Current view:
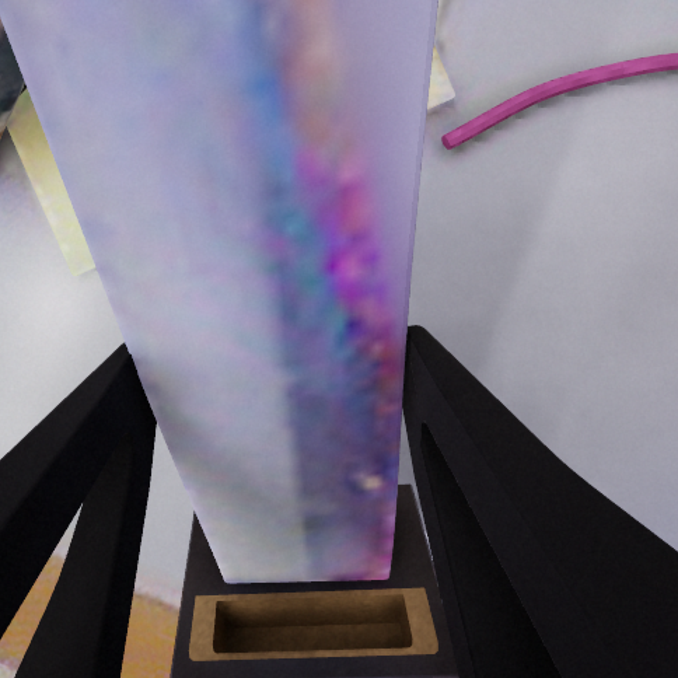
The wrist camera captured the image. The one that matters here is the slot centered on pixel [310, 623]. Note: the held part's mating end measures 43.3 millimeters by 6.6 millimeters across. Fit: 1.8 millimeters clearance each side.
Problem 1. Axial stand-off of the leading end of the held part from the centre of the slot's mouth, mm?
1.1 mm

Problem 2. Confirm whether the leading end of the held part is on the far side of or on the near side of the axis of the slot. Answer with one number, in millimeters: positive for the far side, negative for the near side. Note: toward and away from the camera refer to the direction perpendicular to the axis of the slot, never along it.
11.1

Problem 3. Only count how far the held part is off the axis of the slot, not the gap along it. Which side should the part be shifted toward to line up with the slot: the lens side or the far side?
the lens side

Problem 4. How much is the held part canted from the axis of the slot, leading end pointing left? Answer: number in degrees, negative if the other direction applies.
1

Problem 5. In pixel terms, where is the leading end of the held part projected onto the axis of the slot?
(310, 621)

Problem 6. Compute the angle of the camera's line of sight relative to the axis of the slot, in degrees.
18°

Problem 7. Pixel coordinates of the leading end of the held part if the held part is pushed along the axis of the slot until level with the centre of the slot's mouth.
(305, 570)

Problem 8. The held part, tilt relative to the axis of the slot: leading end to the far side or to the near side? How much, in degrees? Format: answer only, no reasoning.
0°

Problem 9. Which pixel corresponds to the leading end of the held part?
(305, 568)
